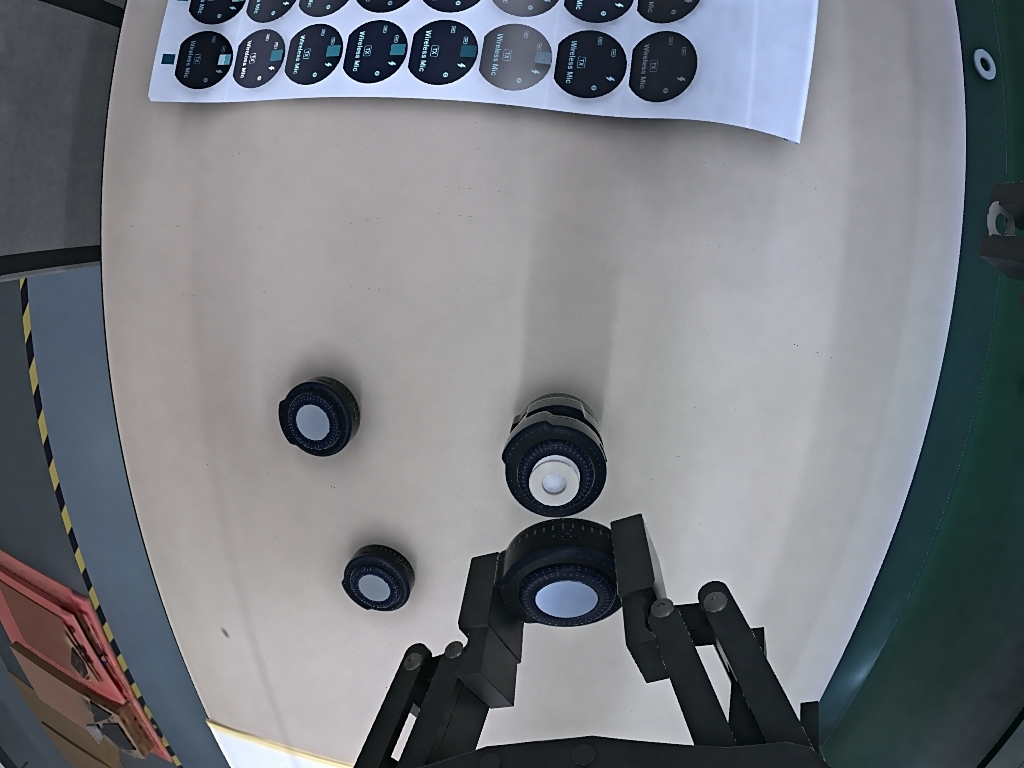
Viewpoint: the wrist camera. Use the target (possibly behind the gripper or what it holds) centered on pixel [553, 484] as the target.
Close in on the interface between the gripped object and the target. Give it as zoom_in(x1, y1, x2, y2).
zoom_in(440, 430, 670, 660)
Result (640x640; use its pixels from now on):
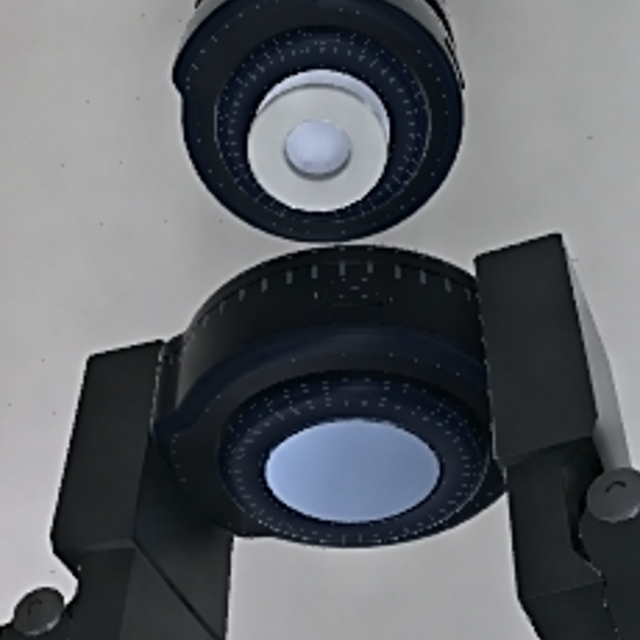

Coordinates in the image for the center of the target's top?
(317, 151)

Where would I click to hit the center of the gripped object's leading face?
(342, 364)

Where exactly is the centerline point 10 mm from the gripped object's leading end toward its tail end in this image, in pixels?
(341, 455)

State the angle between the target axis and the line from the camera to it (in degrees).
26.2 degrees

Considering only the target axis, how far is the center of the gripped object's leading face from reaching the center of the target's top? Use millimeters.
27.2 mm

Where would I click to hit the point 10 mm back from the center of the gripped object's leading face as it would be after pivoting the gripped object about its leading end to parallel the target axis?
(341, 434)

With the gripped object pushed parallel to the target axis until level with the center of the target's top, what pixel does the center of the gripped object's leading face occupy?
(345, 214)

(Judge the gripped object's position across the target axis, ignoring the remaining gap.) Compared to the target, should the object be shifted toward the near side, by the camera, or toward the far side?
Toward the near side, 7.2 mm.

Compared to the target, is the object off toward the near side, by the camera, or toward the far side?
Toward the far side, 7.2 mm.

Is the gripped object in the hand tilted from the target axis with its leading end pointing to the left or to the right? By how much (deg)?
left, 0.9 degrees

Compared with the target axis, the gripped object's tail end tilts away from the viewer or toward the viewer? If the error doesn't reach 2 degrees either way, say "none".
away

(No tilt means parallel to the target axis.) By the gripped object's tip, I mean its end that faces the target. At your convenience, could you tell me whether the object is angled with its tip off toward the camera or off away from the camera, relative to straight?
Toward

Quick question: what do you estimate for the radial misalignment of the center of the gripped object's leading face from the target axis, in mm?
7.8 mm
